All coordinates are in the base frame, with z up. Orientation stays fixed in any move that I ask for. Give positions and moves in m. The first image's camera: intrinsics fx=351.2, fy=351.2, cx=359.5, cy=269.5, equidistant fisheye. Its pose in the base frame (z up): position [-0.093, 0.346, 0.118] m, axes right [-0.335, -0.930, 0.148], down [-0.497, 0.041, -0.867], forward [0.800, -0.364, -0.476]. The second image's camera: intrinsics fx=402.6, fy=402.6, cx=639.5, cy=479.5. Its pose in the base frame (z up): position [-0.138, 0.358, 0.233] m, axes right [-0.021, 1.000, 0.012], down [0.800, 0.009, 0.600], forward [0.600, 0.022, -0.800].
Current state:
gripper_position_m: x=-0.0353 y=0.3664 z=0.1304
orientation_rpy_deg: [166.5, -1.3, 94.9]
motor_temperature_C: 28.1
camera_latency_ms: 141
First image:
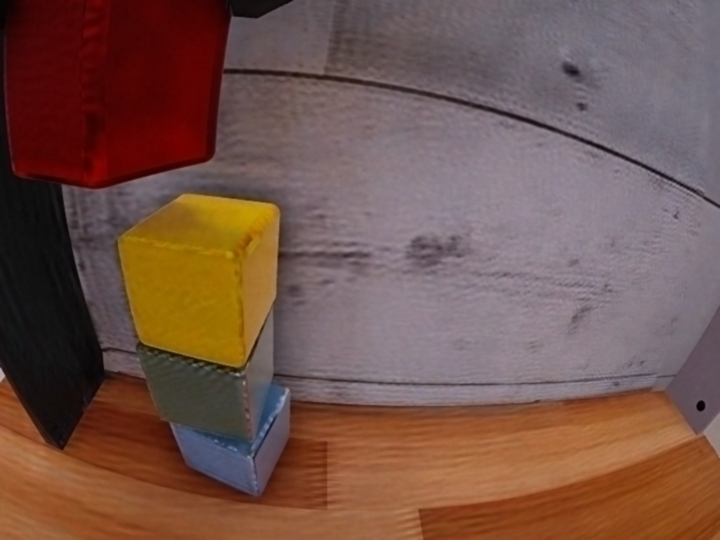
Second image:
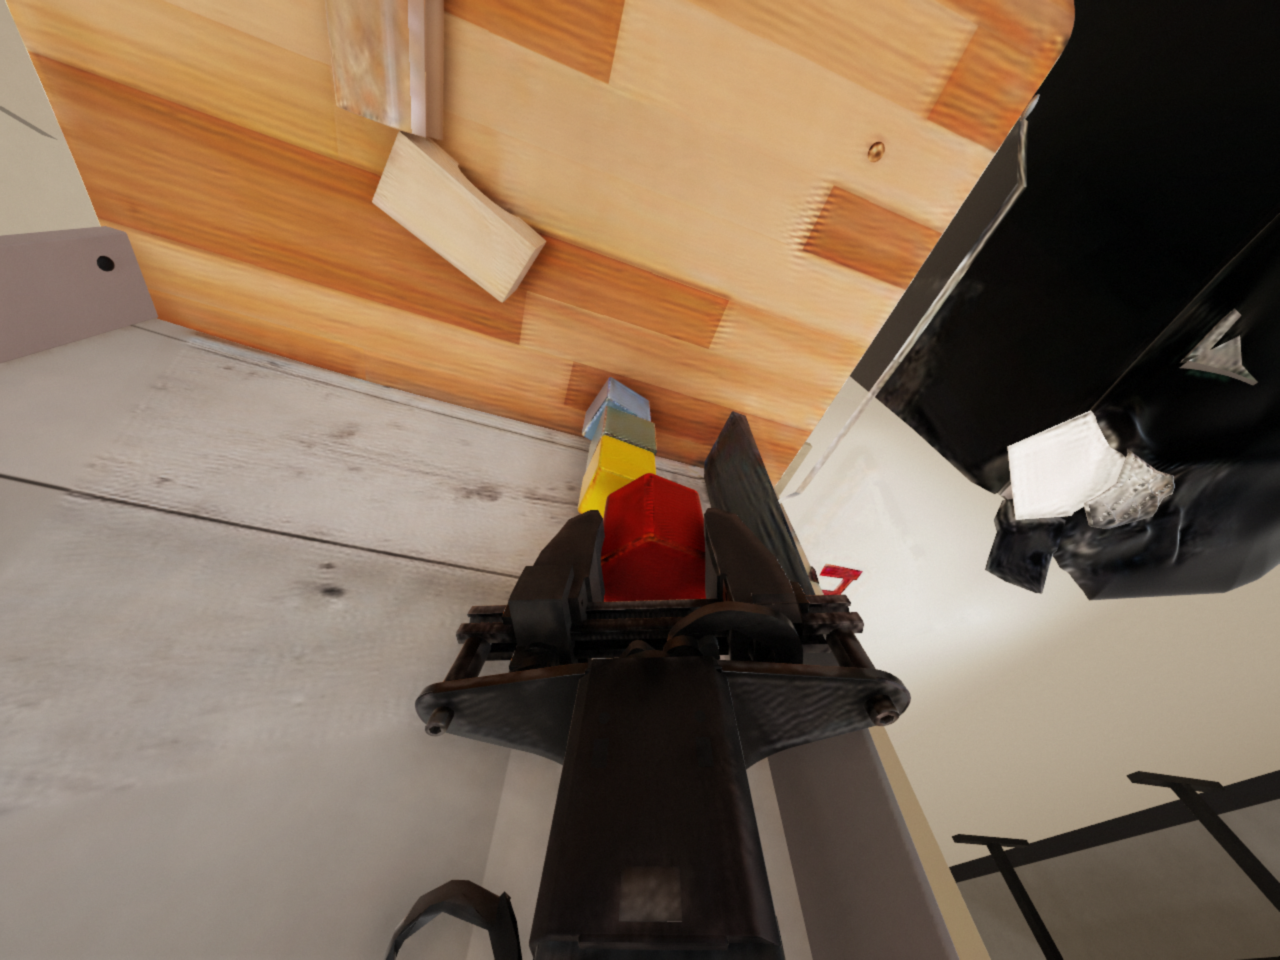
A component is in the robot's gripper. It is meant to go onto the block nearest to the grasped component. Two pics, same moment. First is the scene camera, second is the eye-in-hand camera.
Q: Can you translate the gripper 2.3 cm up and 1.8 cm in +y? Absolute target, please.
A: x=-0.0353 y=0.3844 z=0.1534
